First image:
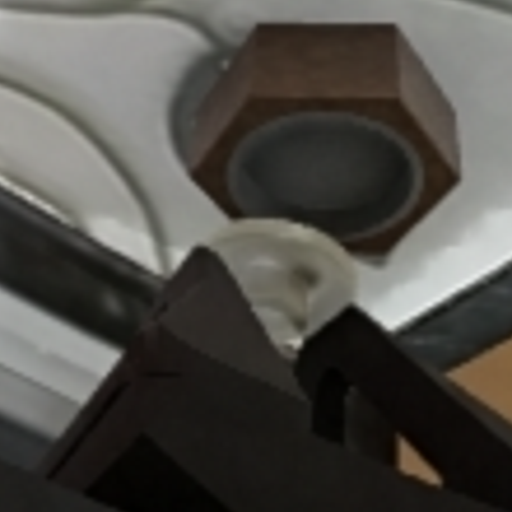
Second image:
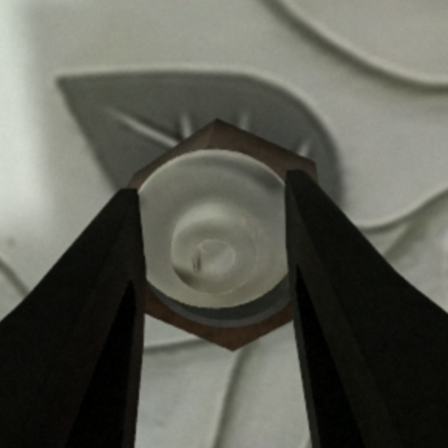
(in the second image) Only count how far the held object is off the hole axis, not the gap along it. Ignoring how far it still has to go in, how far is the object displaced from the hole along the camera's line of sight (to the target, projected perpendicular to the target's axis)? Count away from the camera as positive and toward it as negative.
-14.1 mm
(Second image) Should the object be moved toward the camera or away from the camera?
away from the camera
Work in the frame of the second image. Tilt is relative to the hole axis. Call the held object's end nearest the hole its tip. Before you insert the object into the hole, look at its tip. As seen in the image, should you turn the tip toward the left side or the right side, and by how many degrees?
The right side, 6 degrees
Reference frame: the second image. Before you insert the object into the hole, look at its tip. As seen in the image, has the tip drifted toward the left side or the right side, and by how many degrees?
The left side, 6 degrees
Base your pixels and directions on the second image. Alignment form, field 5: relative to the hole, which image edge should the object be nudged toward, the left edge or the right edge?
Right edge
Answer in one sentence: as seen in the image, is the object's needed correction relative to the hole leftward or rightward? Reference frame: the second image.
Its needed correction is rightward.
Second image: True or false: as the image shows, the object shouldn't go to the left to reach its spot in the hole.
True
